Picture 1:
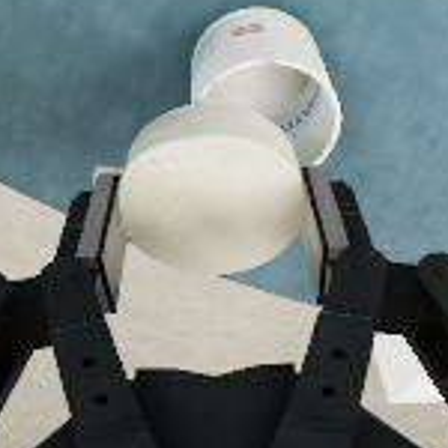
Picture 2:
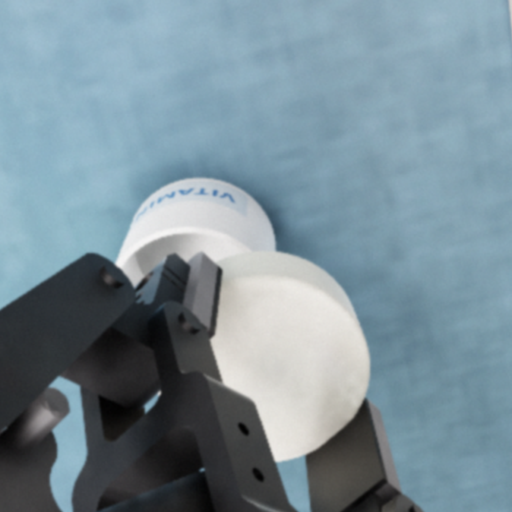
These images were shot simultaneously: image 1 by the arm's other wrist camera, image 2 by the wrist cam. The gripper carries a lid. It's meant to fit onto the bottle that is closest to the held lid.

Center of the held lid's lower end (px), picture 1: [211, 174]
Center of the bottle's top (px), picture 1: [266, 126]
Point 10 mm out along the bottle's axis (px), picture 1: [269, 144]
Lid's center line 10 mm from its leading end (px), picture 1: [212, 194]
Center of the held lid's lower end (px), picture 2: [262, 339]
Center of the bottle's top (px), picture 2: [191, 306]
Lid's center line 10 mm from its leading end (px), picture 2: [262, 357]
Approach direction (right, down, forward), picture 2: [-0.05, -0.38, 0.92]
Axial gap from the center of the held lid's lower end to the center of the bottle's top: 9.8 mm
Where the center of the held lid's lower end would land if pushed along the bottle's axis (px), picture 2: [262, 322]
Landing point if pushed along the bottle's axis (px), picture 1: [211, 156]
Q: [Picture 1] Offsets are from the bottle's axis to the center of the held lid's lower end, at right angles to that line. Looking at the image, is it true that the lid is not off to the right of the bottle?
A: Yes
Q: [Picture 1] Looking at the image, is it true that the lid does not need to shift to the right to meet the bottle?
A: No
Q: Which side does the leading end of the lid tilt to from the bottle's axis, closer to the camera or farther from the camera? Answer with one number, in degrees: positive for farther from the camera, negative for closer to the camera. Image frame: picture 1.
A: -1
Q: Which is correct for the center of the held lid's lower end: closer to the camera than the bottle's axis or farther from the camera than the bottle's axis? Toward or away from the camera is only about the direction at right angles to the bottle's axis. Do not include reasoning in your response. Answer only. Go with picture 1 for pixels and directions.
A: Farther
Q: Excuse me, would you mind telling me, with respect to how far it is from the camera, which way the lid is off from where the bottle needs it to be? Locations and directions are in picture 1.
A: Too far from the camera
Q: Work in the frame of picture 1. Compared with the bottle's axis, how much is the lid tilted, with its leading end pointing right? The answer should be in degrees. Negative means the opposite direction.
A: 0
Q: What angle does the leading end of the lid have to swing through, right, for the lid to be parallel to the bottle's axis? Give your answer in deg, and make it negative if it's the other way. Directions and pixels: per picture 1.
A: 0
